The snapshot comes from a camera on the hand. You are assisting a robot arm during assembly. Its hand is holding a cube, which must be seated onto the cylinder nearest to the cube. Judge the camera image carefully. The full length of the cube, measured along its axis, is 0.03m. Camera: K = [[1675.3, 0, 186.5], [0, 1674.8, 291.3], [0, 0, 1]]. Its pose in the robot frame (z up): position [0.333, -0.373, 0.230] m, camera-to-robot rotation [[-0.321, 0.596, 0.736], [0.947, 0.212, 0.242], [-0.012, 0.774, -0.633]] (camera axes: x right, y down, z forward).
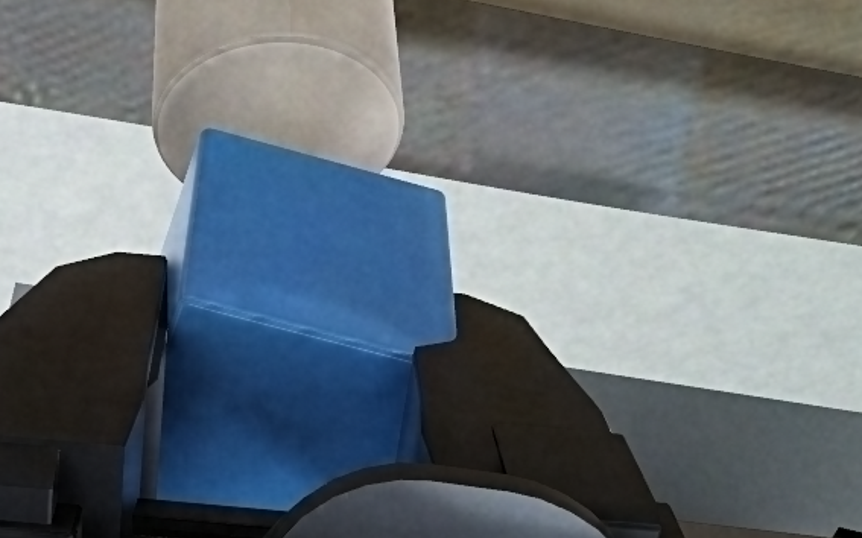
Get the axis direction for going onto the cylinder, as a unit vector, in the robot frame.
[0.00, 0.00, -1.00]
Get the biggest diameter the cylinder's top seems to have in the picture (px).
252 px
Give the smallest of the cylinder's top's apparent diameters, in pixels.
177 px
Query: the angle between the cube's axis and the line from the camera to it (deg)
36°
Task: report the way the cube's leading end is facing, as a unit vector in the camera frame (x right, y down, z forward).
[0.08, -0.60, 0.79]
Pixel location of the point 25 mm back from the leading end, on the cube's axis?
(279, 410)
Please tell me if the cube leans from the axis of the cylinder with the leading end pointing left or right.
right
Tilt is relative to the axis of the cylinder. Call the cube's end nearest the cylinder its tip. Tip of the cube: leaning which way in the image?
Right
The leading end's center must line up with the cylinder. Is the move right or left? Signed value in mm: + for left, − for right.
+0.5
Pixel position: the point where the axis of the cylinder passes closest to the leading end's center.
(281, 260)
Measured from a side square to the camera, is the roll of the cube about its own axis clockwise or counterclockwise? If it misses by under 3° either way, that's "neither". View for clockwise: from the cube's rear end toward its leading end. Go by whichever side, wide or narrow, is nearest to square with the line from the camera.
clockwise
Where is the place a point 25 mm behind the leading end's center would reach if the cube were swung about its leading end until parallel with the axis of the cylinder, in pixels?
(292, 449)
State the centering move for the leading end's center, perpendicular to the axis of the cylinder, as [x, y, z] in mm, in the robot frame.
[0.2, -0.4, 0.0]
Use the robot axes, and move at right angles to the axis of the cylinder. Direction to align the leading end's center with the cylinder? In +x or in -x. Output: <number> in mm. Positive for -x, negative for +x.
-0.2
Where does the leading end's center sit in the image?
(286, 260)
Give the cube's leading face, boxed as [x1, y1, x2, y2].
[136, 122, 448, 383]
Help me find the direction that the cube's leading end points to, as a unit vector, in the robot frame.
[0.20, 0.14, -0.97]
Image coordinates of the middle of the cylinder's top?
(277, 133)
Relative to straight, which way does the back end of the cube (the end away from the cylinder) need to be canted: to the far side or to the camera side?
Far side
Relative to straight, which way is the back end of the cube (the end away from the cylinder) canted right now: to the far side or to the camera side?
Camera side
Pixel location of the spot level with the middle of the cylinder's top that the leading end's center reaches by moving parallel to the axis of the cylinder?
(282, 133)
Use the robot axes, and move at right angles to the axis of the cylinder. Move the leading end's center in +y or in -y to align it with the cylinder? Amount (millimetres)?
-y, 0.4 mm
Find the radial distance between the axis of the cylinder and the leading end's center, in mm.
0.5 mm
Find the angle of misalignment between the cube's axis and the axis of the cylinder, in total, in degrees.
14°
